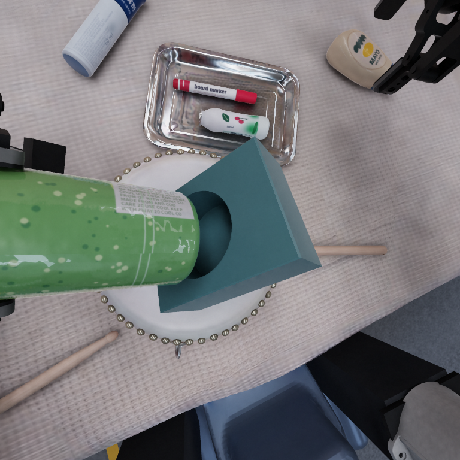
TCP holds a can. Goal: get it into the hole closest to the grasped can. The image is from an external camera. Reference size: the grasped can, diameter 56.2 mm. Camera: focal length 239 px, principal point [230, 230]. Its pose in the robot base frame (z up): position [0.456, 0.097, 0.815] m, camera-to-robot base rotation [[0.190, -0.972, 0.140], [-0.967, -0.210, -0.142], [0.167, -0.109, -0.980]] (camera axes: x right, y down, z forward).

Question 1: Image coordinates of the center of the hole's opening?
[194, 233]
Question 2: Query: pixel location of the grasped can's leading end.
[182, 238]
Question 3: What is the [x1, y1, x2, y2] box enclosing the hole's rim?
[163, 190, 231, 278]
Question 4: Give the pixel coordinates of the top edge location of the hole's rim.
[207, 191]
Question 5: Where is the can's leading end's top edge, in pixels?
[186, 198]
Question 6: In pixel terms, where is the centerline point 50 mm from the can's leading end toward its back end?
[91, 235]
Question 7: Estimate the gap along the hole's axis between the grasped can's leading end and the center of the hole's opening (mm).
12 mm
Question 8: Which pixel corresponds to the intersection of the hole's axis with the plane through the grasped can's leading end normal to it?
[181, 229]
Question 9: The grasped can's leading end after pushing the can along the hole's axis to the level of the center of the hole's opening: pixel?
[195, 241]
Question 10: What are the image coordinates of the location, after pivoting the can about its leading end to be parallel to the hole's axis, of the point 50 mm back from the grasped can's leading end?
[105, 216]
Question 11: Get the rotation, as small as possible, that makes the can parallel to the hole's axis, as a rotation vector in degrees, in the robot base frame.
[18, 8, -8]
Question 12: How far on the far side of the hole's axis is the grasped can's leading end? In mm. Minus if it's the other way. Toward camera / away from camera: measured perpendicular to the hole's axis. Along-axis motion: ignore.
-3
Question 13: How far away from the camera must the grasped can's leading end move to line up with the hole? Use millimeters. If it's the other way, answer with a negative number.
3
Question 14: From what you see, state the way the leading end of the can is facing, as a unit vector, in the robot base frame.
[0.19, -0.87, -0.45]
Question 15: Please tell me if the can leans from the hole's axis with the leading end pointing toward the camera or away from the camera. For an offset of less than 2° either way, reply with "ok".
Toward
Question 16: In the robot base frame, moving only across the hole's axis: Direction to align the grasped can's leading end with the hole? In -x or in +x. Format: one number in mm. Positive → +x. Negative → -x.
6
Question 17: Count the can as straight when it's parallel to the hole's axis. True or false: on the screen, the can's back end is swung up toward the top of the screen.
False
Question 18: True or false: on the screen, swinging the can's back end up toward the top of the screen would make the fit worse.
False
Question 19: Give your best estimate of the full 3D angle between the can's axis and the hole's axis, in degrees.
21.2°
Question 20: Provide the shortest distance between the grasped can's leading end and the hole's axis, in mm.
6 mm
